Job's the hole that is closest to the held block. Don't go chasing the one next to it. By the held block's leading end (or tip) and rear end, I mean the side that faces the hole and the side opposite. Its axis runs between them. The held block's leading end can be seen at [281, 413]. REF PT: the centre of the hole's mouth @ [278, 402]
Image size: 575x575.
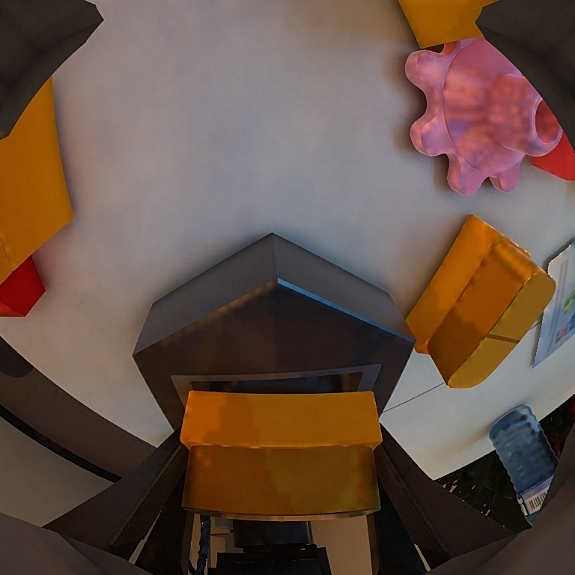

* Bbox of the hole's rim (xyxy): [190, 371, 363, 423]
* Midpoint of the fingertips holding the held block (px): [281, 435]
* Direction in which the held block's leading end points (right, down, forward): [-0.01, -0.64, 0.77]
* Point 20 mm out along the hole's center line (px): [282, 448]
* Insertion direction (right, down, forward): [-0.10, -0.57, 0.81]

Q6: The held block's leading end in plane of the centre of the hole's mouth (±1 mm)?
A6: No
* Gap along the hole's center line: 7.3 mm
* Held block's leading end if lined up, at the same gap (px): [279, 418]
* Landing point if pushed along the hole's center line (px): [279, 397]
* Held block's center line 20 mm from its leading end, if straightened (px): [286, 462]

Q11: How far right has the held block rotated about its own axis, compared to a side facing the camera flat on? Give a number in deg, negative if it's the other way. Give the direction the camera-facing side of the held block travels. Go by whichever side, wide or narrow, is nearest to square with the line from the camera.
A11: -1

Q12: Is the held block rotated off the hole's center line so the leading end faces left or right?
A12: Right

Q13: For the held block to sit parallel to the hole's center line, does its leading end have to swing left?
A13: Yes

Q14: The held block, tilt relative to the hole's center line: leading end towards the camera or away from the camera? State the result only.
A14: Towards

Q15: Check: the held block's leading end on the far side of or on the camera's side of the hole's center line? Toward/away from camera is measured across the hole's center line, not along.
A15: Camera's side

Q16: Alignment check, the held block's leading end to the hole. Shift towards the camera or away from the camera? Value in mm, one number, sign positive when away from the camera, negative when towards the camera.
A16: 3.9
